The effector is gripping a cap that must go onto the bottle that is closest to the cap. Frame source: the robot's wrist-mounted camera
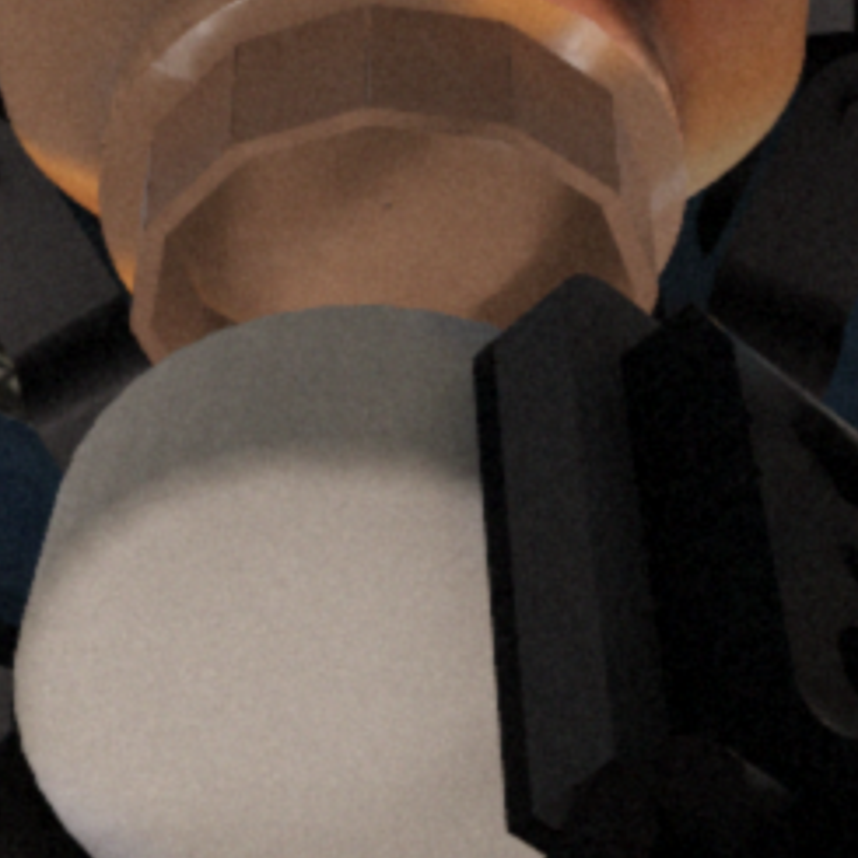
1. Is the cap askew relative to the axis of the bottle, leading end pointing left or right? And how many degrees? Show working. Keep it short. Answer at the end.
Leading end at (381, 577)
10 mm back along its center line: (367, 684)
If it were straight, that would be at (380, 706)
The difference has a component of 12.8 px left
At about 17.06 px/mm, that's 12.8 / 17.06 = 0.8 mm
Its tail end leans asin(0.8 / 10) = 5° that way, so its leading end points right
Answer: right, 5 degrees

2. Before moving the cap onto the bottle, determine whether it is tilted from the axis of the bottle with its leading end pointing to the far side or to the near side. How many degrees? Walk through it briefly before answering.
If it were straight, the cap would be seen about 50° from end-on
It's seen about 39° from end-on
Its tail end leans 50 - 39 = 11° to the near side, so its leading end points to the far side
Answer: far side, 11 degrees

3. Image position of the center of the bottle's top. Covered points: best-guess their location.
(390, 310)

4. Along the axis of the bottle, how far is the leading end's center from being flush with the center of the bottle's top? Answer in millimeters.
24.1 mm

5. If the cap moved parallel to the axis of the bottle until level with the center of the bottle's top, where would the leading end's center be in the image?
(382, 304)

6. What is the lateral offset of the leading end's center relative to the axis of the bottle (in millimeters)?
0.7 mm
